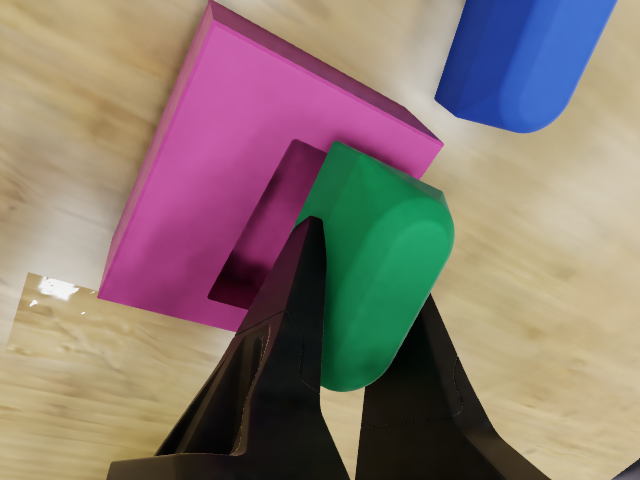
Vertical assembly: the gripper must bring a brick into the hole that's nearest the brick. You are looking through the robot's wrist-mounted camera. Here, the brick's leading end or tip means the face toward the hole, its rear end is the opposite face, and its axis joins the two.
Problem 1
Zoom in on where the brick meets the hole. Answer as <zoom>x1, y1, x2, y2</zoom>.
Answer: <zoom>100, 30, 490, 420</zoom>
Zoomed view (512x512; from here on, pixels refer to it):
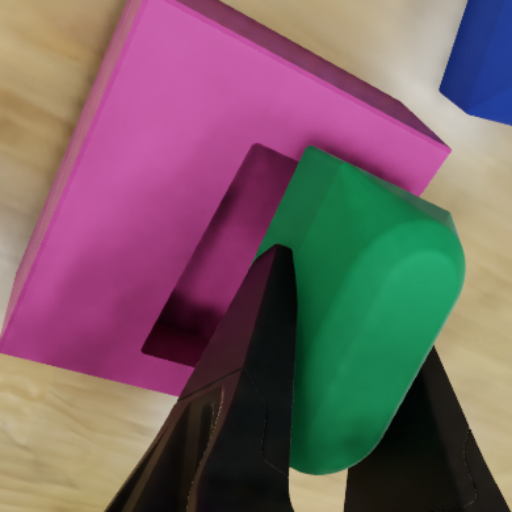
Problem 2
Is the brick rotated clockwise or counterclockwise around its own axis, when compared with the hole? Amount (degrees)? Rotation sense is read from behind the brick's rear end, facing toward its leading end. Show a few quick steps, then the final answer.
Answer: Across its leading end, its midline runs from (250, 394) to (361, 169)
Matched to the hole, that would run from (251, 395) to (360, 168)
So it's rolled about 0°
Answer: 0°
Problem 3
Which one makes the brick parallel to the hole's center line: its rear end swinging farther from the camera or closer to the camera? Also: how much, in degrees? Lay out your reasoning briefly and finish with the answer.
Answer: Leading end at (303, 286)
30 mm back along its center line: (358, 341)
If it were straight, that would be at (336, 366)
The difference has a component of 13.4 px closer to the camera
At about 3.42 px/mm, that's 13.4 / 3.42 = 3.9 mm
Its rear end leans asin(3.9 / 30) = 7° that way, so its leading end points farther from the camera
Answer: Farther, 7°
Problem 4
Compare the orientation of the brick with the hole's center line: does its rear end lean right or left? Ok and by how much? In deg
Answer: Right, 12°
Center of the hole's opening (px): (251, 276)
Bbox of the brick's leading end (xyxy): [195, 143, 410, 406]
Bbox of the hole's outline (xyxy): [139, 141, 372, 382]
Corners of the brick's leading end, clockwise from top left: (307, 143), (410, 192), (300, 406), (195, 381)
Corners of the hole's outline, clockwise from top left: (253, 141), (372, 195), (249, 382), (139, 352)
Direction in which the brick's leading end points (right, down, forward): [-0.36, -0.37, 0.86]
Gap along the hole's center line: 9.5 mm
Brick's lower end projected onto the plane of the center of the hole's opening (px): (295, 266)
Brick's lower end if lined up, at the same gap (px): (257, 298)
